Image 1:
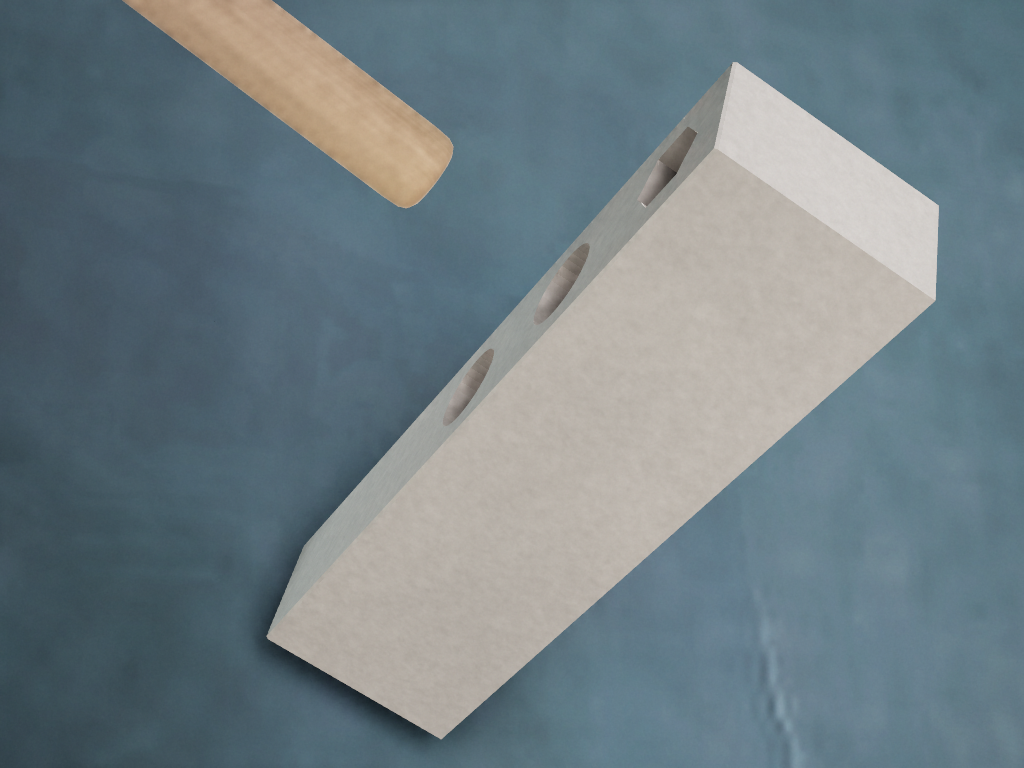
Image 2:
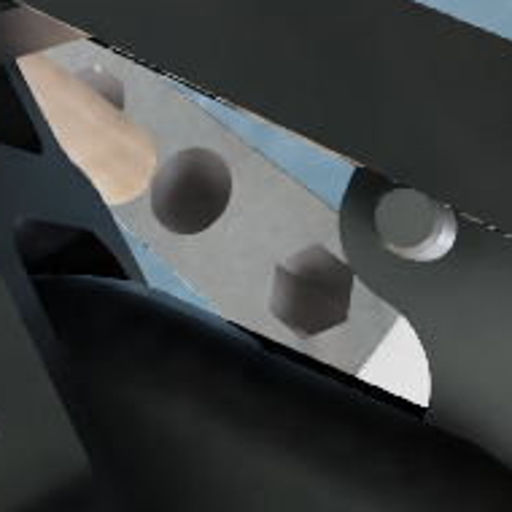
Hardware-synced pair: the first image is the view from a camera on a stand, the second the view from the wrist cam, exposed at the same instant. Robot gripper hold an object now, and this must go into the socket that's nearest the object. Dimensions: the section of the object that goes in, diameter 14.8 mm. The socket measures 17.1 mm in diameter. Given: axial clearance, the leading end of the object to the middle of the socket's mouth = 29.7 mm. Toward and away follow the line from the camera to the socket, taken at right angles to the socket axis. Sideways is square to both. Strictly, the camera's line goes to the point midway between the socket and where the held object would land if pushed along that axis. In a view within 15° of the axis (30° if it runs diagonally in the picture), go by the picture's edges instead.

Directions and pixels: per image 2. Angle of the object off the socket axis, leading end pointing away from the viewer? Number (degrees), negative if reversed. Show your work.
If it were straight, the object would be seen about 36° from end-on
It's seen about 32° from end-on
Its rear end leans 36 - 32 = 4° toward the viewer, so its leading end points away from the viewer
=> 4
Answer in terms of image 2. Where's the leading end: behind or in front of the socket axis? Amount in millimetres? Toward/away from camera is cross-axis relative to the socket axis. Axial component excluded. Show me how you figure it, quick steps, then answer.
Image 2: leading end at (121, 166), socket at (190, 190)
Image 1: leading end at (432, 179), socket at (561, 283)
Let g be the gap along the axis, d the offset away from image 2's camera, and s the offset downward in image 2
s ≈ 3.2 mm
In image 2 it looks 11.8 mm out along the axis: 0.54 g + 0.84 d - 0.01 s = 11.8
In image 1 it looks 27.9 mm out along the axis: 0.98 g + 0.11 d - 0.18 s = 27.9
Solving: g = 29.6 mm, d = -5.0 mm
=> In front, 5.0 mm
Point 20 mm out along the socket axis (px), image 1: (467, 222)
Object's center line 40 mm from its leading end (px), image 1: (239, 32)
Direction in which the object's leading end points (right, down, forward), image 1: [0.78, 0.57, 0.25]
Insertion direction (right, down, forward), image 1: [0.82, 0.53, 0.22]
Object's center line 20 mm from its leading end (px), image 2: (66, 129)
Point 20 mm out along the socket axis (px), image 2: (138, 155)
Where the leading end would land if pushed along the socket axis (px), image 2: (201, 218)
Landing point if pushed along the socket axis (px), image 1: (575, 273)
